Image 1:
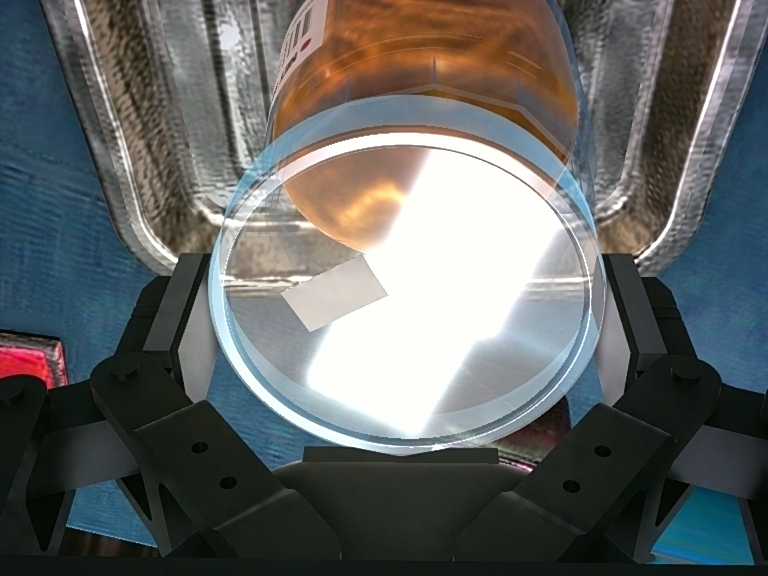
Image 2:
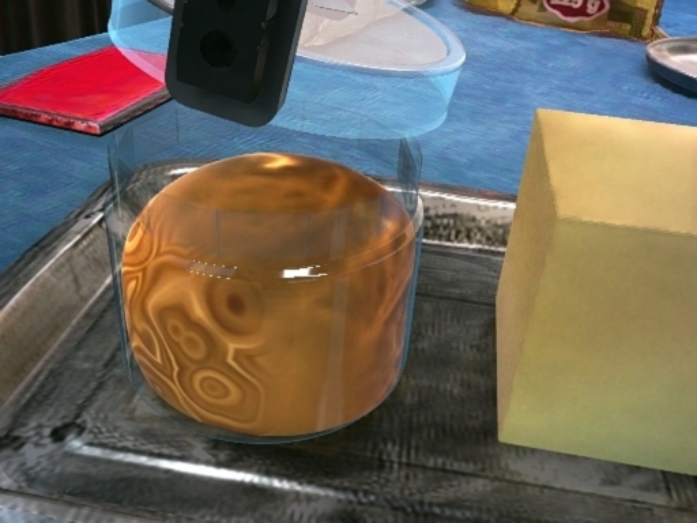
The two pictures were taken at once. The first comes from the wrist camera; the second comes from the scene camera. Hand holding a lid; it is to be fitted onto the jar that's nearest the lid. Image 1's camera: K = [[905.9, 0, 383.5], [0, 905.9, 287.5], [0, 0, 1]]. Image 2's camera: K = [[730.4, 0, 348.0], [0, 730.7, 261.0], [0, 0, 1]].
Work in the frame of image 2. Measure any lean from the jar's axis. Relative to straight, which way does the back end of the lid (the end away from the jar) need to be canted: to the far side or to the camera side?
Far side
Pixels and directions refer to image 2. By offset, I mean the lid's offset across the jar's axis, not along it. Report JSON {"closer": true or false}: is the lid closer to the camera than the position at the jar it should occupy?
{"closer": false}
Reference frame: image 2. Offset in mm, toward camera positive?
-3.8 mm
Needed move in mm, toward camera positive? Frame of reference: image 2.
3.8 mm
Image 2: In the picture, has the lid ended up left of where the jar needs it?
No
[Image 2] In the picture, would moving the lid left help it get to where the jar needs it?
Yes
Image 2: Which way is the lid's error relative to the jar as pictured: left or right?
Right
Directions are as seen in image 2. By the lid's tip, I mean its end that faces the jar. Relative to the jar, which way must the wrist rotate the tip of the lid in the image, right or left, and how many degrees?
Right, 12 degrees
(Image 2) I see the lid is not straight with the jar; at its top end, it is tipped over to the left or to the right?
It is tipped to the right.
